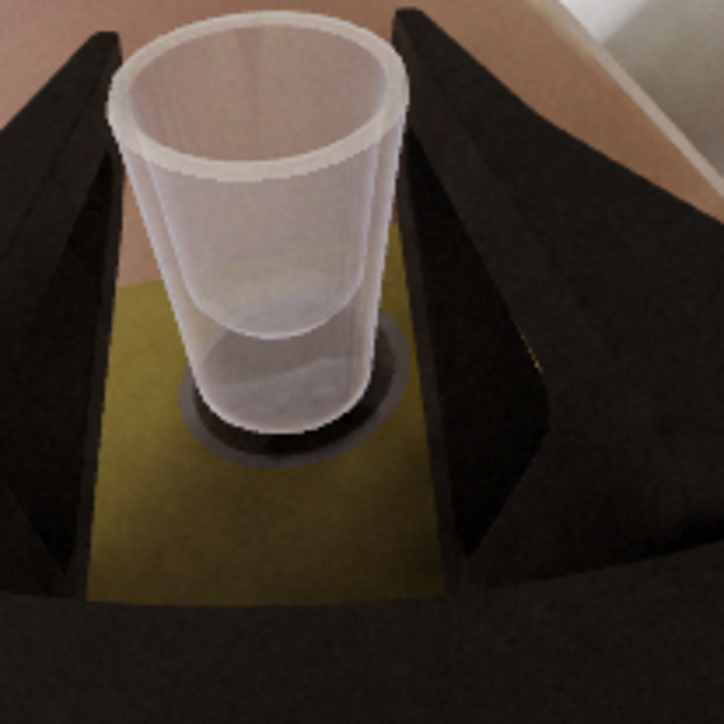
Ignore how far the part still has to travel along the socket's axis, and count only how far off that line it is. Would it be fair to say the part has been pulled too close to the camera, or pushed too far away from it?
pulled

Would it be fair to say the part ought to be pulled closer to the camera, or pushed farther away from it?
pushed

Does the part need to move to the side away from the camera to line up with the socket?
Yes

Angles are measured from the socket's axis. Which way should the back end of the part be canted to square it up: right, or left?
It should be canted left.

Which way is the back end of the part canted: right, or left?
It's canted right.

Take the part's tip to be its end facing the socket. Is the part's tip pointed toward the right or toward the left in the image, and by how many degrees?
Toward the left, 11.1°
